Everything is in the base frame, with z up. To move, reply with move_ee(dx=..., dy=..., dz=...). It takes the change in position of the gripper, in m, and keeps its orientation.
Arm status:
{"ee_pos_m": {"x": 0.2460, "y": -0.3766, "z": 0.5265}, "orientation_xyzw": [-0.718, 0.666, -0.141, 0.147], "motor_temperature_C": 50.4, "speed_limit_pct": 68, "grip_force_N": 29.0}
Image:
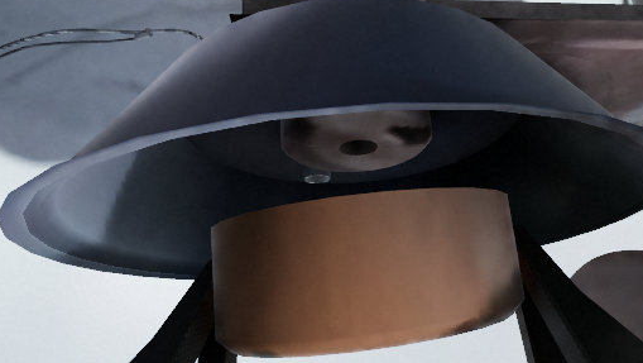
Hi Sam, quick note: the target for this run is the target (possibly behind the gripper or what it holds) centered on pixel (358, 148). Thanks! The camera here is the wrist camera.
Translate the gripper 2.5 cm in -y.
move_ee(dx=0.0000, dy=-0.0250, dz=0.0000)
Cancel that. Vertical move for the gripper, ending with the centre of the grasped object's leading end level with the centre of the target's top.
move_ee(dx=0.0000, dy=0.0000, dz=-0.0275)
